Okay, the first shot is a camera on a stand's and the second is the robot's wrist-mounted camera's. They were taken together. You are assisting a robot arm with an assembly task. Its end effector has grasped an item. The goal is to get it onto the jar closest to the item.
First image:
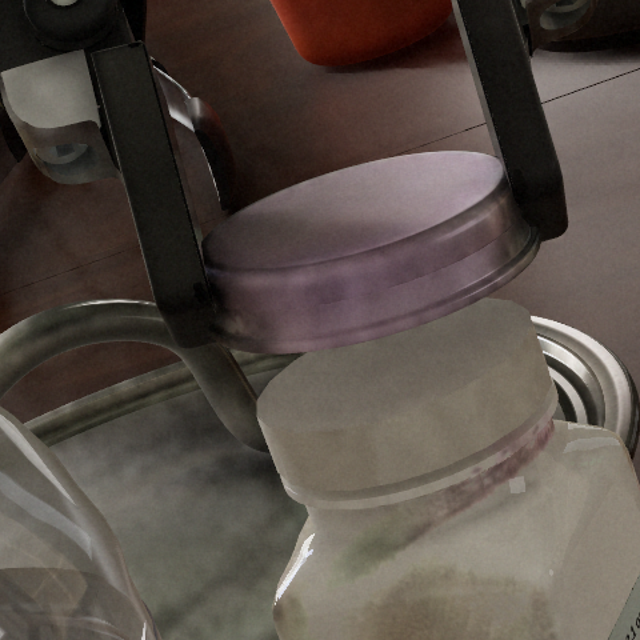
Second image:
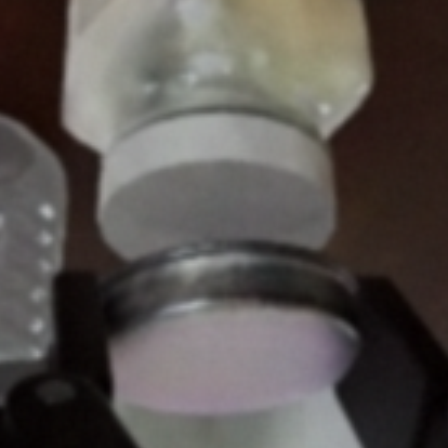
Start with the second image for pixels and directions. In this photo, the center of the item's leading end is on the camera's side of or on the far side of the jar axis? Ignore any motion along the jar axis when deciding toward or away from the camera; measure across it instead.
far side
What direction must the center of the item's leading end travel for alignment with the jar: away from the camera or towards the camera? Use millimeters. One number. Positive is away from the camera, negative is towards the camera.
-4.3
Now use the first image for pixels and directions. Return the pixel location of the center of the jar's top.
(393, 362)
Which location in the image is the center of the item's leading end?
(374, 285)
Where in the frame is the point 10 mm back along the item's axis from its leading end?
(353, 214)
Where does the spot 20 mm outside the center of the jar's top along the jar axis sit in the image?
(343, 226)
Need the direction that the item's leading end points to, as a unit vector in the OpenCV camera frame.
[0.27, 0.91, 0.32]
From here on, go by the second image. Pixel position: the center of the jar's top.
(217, 226)
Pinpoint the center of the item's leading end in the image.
(221, 306)
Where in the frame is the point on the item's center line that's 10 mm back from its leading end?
(225, 364)
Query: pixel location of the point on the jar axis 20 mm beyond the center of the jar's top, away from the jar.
(218, 339)
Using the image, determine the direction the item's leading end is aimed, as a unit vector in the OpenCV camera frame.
[0.03, -0.85, 0.52]
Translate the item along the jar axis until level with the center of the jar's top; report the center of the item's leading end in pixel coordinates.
(221, 239)
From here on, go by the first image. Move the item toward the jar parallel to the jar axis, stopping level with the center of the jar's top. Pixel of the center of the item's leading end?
(405, 369)
